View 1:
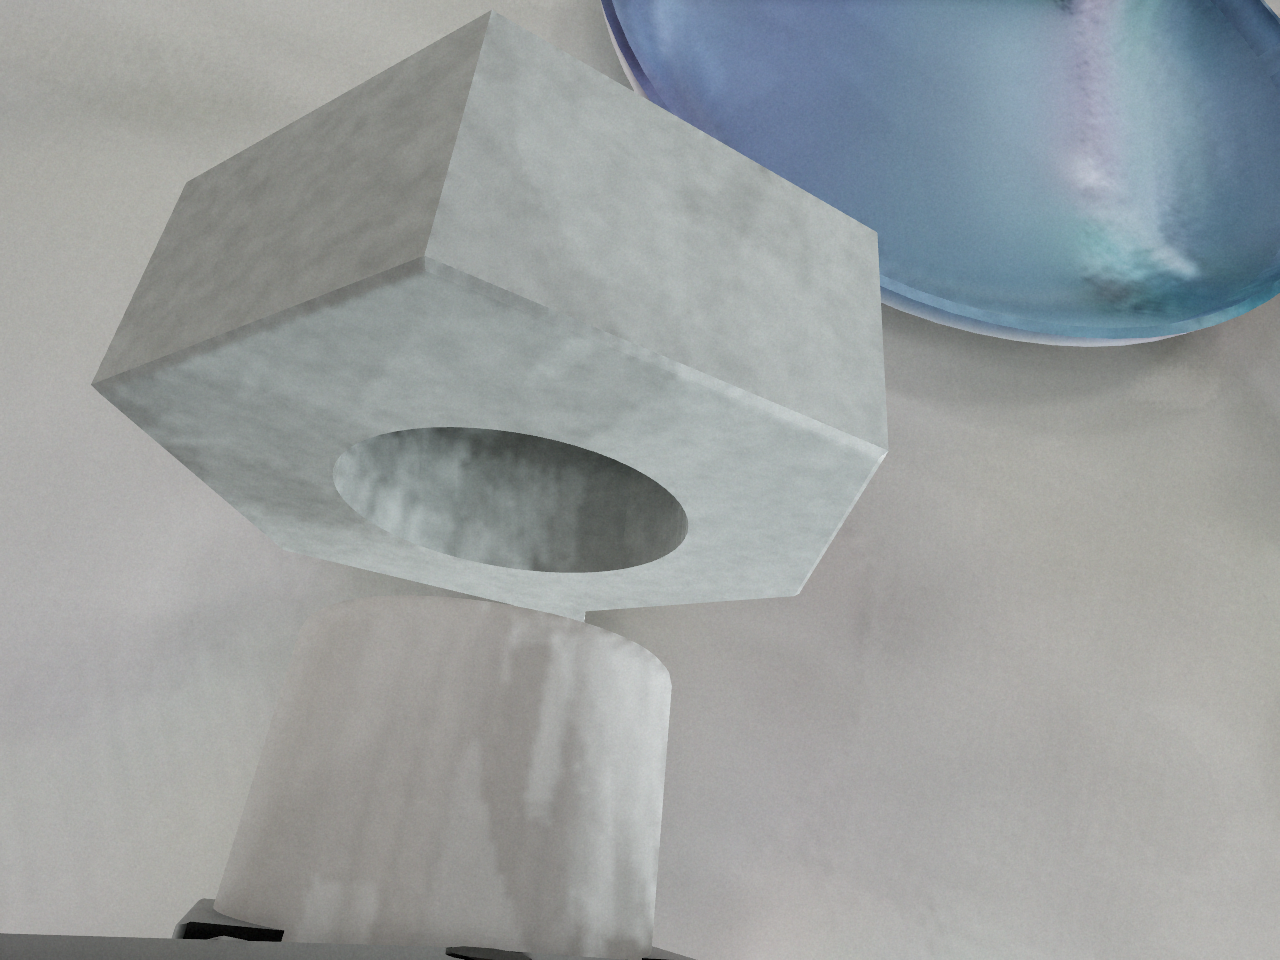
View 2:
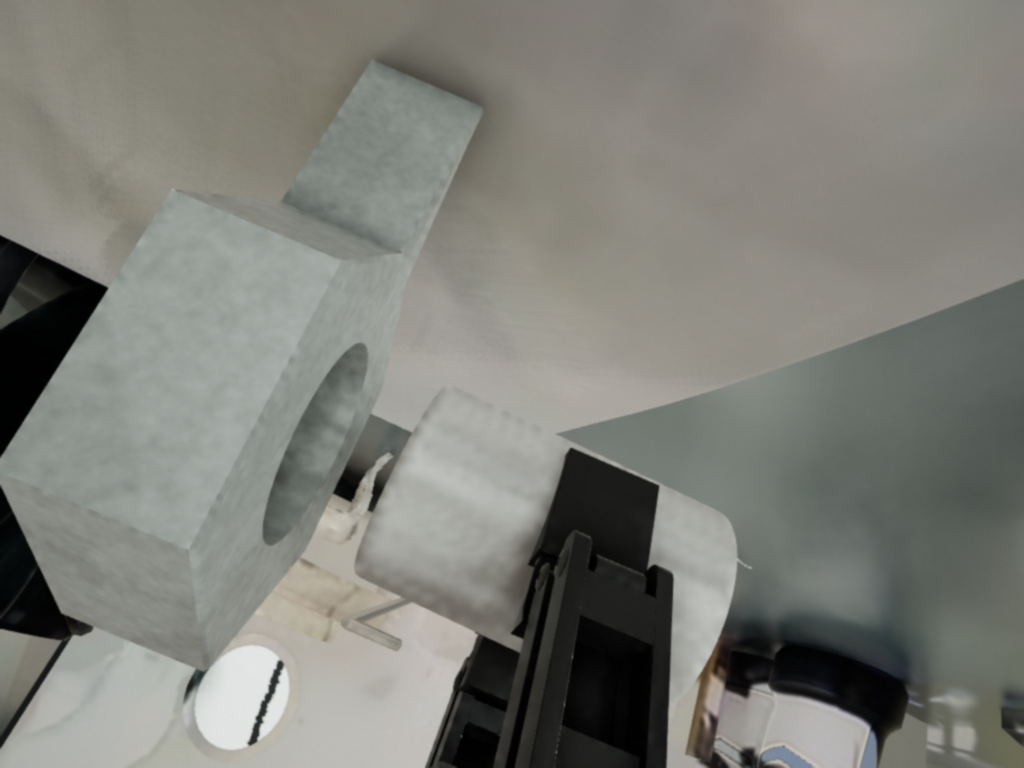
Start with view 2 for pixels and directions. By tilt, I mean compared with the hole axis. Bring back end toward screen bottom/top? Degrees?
Toward screen top, 2.6°
